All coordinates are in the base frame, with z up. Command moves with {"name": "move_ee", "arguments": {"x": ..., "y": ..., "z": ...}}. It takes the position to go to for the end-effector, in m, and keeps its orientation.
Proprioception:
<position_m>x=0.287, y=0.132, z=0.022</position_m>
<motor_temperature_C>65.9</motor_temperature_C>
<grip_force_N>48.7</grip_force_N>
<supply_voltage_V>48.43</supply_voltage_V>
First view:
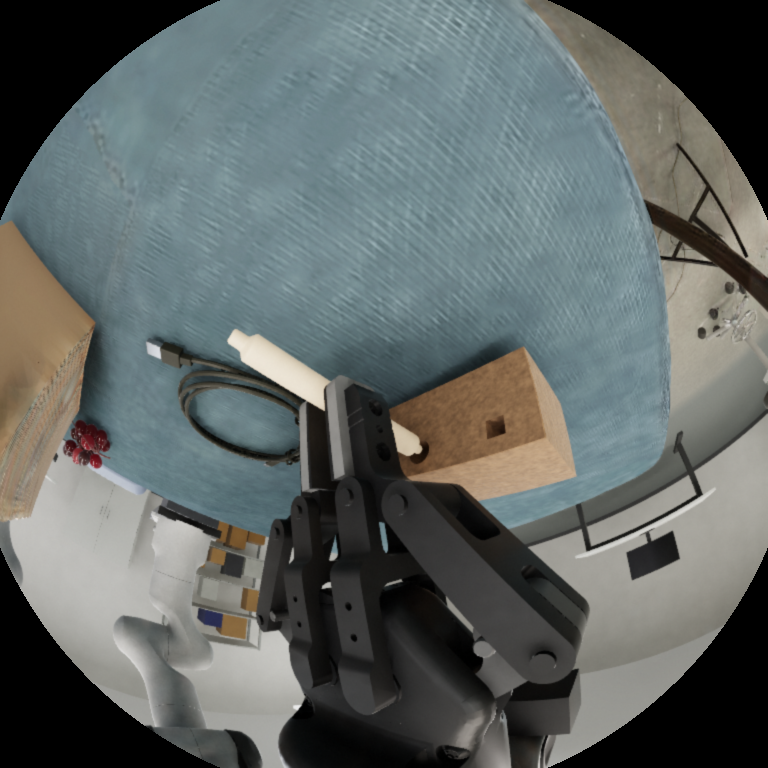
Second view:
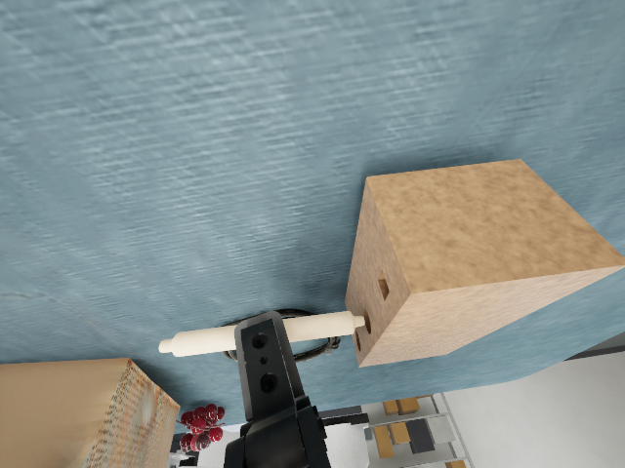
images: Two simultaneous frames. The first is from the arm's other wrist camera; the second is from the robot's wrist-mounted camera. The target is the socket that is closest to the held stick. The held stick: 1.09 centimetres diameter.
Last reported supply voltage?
48.43 V

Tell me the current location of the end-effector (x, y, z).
x=0.287, y=0.132, z=0.022
